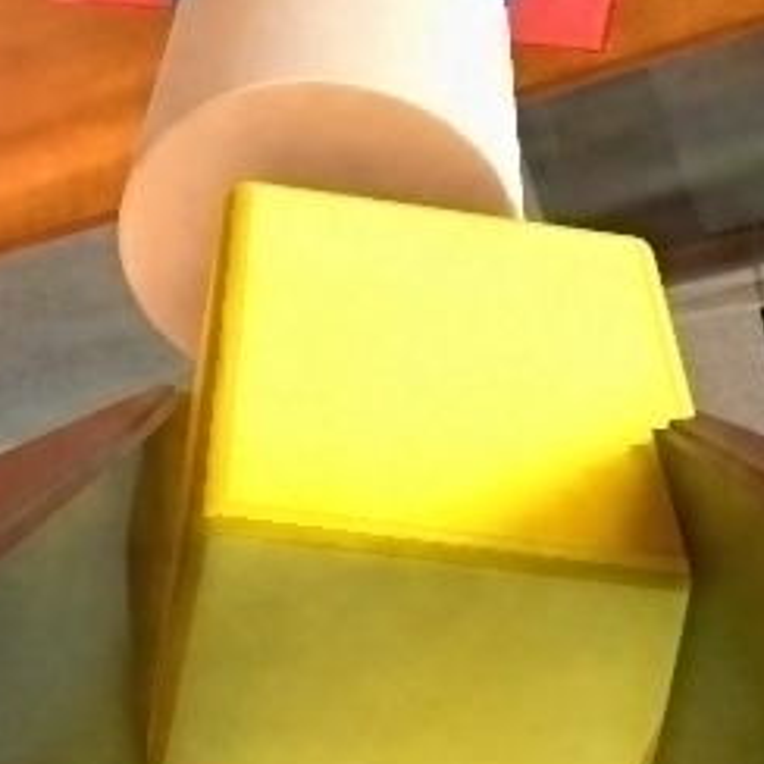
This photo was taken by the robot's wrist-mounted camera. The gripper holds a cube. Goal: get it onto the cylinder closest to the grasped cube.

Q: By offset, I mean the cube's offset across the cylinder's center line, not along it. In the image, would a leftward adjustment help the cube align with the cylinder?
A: Yes
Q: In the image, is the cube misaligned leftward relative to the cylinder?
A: No
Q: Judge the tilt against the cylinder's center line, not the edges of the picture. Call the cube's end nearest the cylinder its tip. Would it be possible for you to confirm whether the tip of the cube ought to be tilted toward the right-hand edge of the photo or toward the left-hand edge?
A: It ought to be tilted toward the right-hand edge.
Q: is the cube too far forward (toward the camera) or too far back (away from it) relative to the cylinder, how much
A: too far back, 7.2 mm
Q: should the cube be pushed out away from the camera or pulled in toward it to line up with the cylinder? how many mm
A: pulled in toward the camera, 7.2 mm
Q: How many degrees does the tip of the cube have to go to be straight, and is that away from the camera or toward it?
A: 2°, away from the camera
